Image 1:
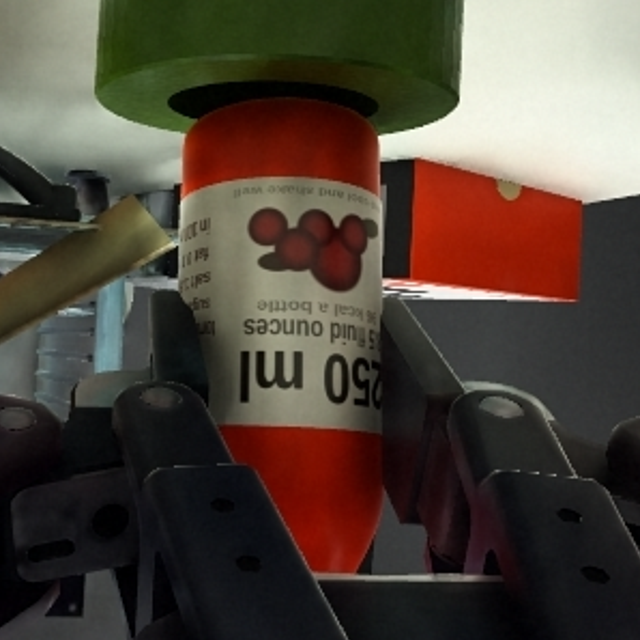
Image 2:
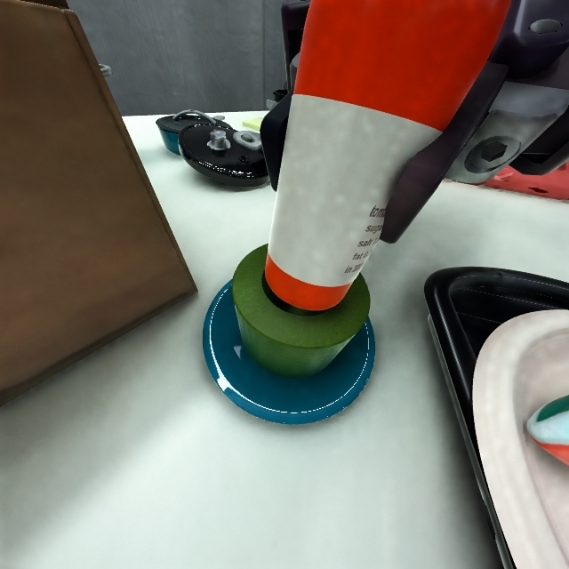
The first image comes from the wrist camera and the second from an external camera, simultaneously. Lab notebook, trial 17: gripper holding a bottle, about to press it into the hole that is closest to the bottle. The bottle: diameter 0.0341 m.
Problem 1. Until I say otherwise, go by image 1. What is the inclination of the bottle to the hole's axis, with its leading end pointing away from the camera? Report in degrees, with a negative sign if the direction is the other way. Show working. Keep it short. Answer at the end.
If it were straight, the bottle would be seen about 78° from end-on
It's seen about 69° from end-on
Its rear end leans 78 - 69 = 9° closer to the camera, so its leading end points farther from the camera
Final answer: 9
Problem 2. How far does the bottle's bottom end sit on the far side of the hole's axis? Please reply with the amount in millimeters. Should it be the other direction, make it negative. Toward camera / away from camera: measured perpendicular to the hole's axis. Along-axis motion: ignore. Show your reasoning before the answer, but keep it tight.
Image 1: leading end at (279, 128), hole at (271, 107)
Image 2: leading end at (303, 283), hole at (302, 280)
Let g be the gap along the axis, d the offset away from image 1's camera, and s the offset to the right in image 1
s ≈ 1.6 mm
In image 1 it looks 3.6 mm out along the axis: 0.97 g + 0.22 d = 3.6
In image 2 it looks -0.8 mm out along the axis: 0.67 g - 0.72 d - 0.16 s = -0.8
Solving: g = 2.9 mm, d = 3.5 mm
Final answer: 3.5
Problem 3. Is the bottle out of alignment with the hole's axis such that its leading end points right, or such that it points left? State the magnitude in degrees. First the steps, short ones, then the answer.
Leading end at (279, 128)
50 mm back along its center line: (277, 415)
If it were straight, that would be at (264, 415)
The difference has a component of 11.9 px right
At about 5.99 px/mm, that's 11.9 / 5.99 = 2.0 mm
Its rear end leans asin(2.0 / 50) = 2° that way, so its leading end points left
Final answer: left, 2 deg
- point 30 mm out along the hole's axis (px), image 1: (262, 281)
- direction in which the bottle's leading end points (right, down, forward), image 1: [0.04, -0.98, 0.20]
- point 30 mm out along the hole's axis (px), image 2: (317, 219)
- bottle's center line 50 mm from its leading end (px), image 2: (358, 132)
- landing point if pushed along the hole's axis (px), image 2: (302, 287)
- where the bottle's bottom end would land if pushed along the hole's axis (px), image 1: (280, 111)
